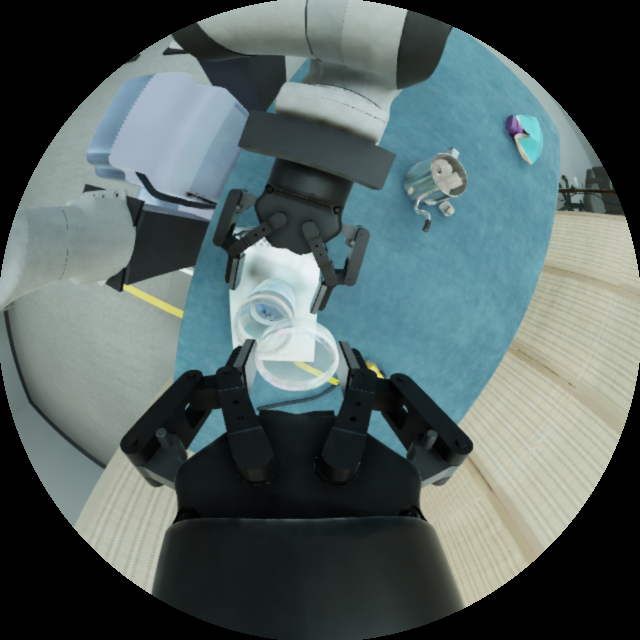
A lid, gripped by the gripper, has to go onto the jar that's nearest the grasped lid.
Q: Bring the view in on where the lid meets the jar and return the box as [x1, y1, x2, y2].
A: [220, 210, 450, 440]
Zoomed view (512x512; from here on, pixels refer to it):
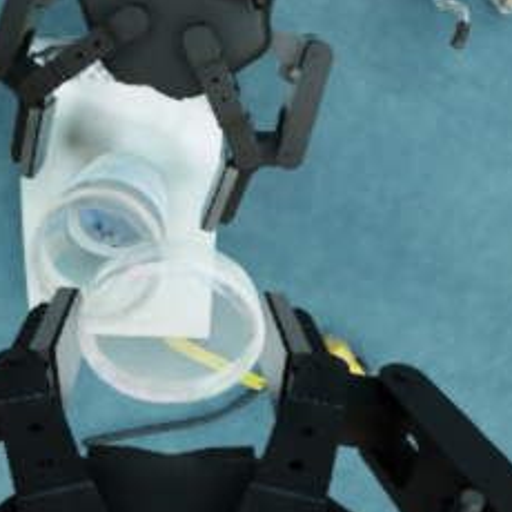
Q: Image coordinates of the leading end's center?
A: [170, 318]
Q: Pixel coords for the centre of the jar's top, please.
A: [93, 269]
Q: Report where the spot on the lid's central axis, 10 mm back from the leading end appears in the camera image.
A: [170, 339]
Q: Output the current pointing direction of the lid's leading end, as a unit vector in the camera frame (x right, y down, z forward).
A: [-0.07, -0.49, 0.87]
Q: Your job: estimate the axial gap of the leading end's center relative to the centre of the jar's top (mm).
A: 38 mm
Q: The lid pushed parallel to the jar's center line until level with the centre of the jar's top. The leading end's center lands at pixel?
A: [171, 272]
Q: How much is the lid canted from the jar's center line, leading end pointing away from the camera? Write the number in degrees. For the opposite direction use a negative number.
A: -10
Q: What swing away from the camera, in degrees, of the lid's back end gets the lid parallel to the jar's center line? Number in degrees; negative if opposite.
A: -10
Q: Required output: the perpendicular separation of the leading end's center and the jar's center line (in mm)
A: 30 mm
